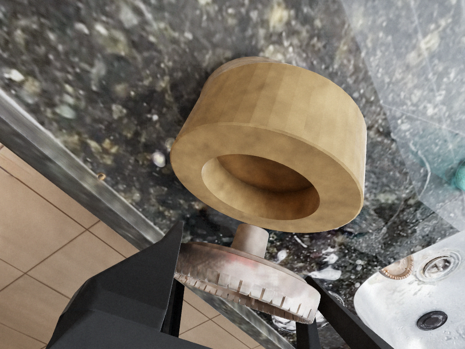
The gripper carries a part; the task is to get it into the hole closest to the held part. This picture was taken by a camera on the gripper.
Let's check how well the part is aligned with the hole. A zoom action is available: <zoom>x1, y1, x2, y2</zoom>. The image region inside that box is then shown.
<zoom>180, 119, 410, 349</zoom>
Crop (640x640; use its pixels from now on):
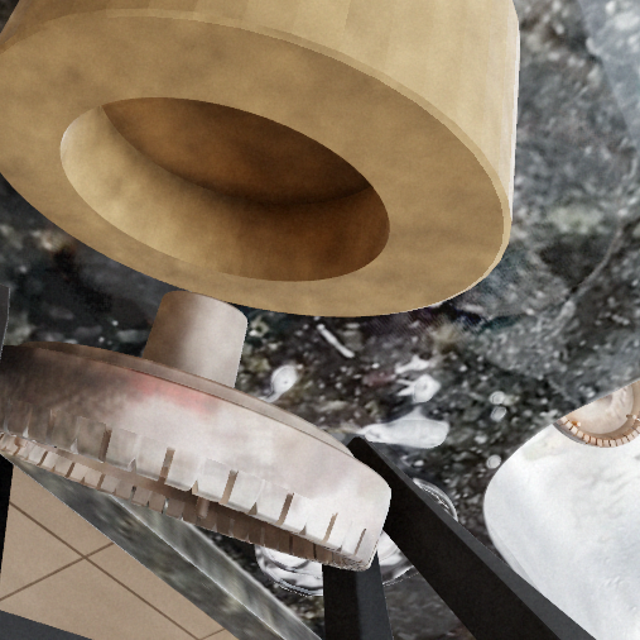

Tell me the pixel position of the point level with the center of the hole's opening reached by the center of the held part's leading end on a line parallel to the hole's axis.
[228, 226]

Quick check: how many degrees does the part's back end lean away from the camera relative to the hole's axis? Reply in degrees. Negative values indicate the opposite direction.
+1.2

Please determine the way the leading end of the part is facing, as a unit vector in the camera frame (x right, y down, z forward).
[0.30, -0.82, 0.48]

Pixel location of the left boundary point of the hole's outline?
[60, 157]

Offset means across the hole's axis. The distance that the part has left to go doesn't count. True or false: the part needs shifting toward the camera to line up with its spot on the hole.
True

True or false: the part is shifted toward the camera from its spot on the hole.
False

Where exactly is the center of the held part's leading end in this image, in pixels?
[205, 309]

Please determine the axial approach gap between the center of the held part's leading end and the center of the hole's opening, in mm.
21 mm

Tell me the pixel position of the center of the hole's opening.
[215, 204]

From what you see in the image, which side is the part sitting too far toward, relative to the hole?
The right
